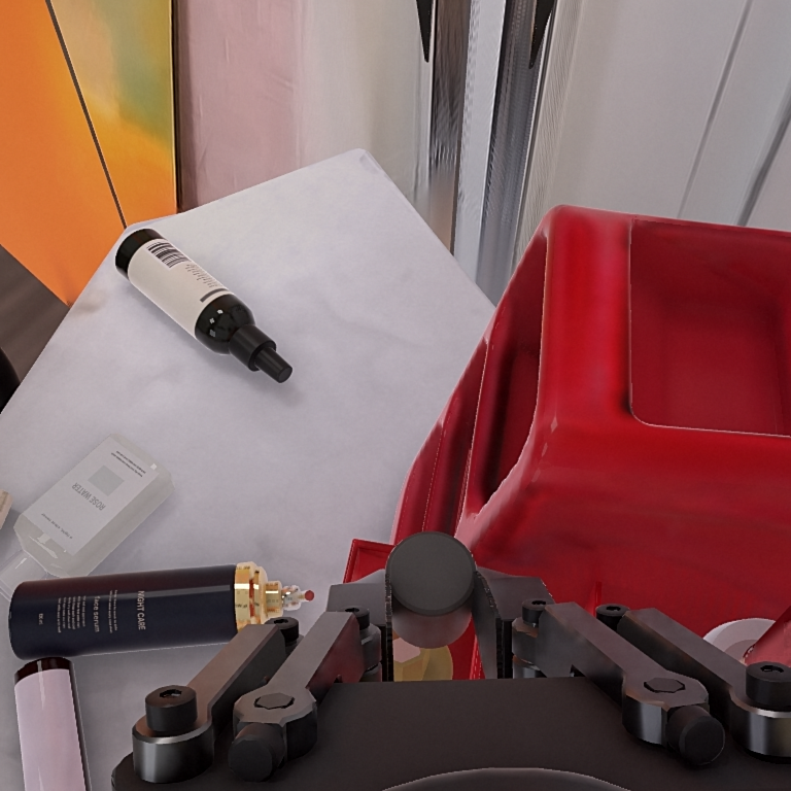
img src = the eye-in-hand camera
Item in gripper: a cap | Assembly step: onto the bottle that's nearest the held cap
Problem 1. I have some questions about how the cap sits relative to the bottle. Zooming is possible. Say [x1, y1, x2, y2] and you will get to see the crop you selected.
[310, 530, 550, 770]
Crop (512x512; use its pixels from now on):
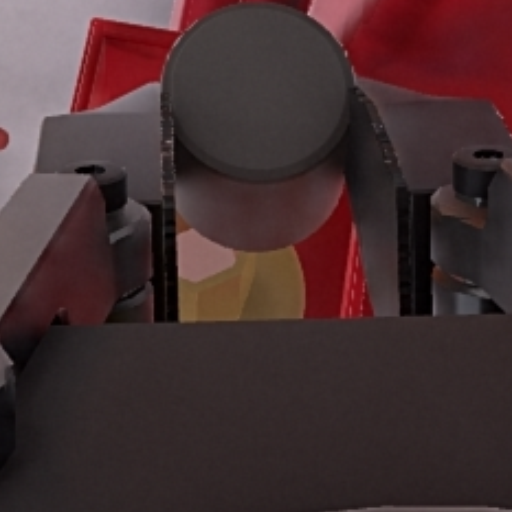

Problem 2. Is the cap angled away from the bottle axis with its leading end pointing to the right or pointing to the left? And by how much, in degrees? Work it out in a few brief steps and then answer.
Leading end at (254, 166)
20 mm back along its center line: (258, 97)
If it were straight, that would be at (258, 98)
The difference has a component of 0.7 px to the left
At about 8.94 px/mm, that's 0.7 / 8.94 = 0.1 mm
Its upper end leans asin(0.1 / 20) = 0° that way
=> 0°

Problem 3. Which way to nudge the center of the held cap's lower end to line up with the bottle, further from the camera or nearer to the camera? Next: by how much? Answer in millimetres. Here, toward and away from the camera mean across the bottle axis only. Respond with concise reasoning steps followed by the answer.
Leading end at (254, 166), bottle at (193, 230)
Gap along the axis ≈ 34.7 mm
Pushed straight on, it lands at (247, 263)
Its miss has a component of 31.2 px nearer to the camera
Scale that way ≈ 7.19 px/mm
Offset = 31.2 / 7.19 = 4.3 mm
=> further, 4.3 mm

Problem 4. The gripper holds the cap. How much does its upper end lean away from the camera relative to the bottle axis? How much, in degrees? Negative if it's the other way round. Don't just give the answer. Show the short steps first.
If it were straight, the cap would be seen about 22° from end-on
It's seen about 22° from end-on
Its upper end leans 22 - 22 = 0°
=> 0

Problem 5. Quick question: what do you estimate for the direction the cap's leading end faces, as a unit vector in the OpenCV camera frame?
[0.01, 0.58, 0.82]

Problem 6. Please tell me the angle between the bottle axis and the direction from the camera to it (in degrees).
20°
